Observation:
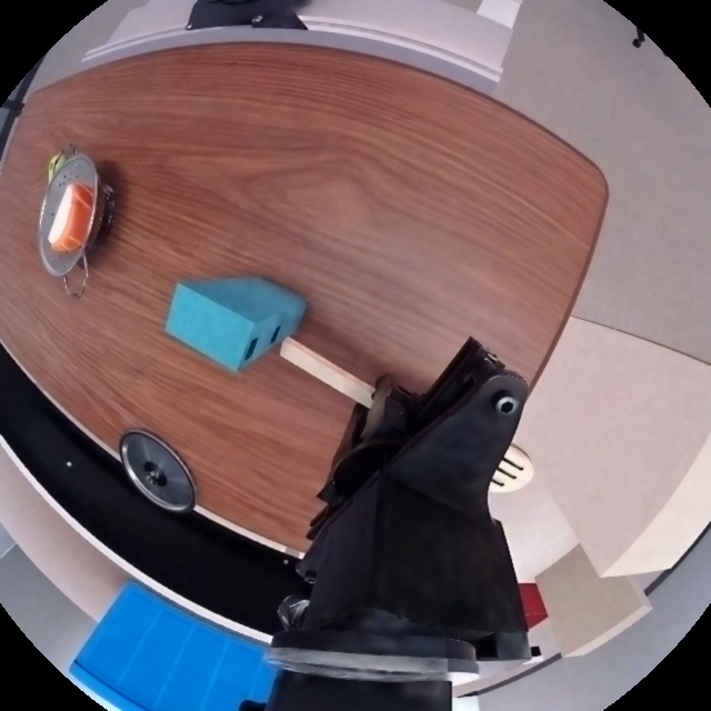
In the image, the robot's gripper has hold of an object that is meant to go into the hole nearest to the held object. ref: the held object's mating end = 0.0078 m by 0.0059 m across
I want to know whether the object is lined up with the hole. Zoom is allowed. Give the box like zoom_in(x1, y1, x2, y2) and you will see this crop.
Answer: zoom_in(230, 270, 350, 390)
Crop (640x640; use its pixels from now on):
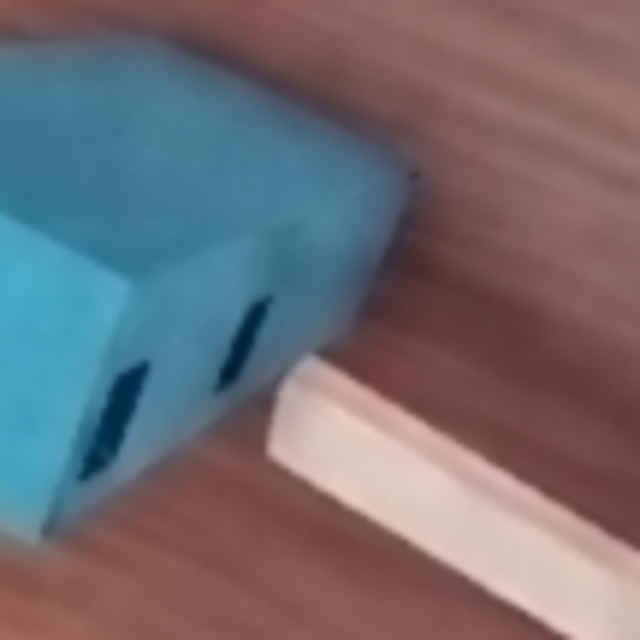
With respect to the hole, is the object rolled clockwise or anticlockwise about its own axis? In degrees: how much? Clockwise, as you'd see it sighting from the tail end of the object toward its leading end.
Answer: Unclear from this view: somewhere between 8° clockwise and 21° anticlockwise. I'd look again from closer, or from another side.
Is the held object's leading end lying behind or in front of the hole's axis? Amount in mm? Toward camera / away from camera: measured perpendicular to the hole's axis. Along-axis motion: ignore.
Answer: Unclear from this view: somewhere between 11.0 mm in front and 1.0 mm in front. I'd look again from closer, or from another side.
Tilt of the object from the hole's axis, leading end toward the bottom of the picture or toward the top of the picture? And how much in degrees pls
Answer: Up, 4°
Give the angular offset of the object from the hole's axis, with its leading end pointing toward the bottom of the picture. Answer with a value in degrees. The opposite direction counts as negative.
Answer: -4
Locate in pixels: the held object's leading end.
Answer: (279, 397)
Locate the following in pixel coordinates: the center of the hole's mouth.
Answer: (242, 344)
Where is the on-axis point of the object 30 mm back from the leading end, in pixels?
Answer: (593, 586)
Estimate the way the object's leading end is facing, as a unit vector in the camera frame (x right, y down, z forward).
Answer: [-0.86, -0.51, -0.05]
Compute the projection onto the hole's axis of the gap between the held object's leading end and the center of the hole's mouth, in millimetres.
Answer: 6.0 mm
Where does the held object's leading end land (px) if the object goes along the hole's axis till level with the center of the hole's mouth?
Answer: (216, 365)
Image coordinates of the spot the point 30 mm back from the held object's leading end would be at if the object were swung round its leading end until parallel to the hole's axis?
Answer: (606, 562)
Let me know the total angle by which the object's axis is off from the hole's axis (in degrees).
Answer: 4°
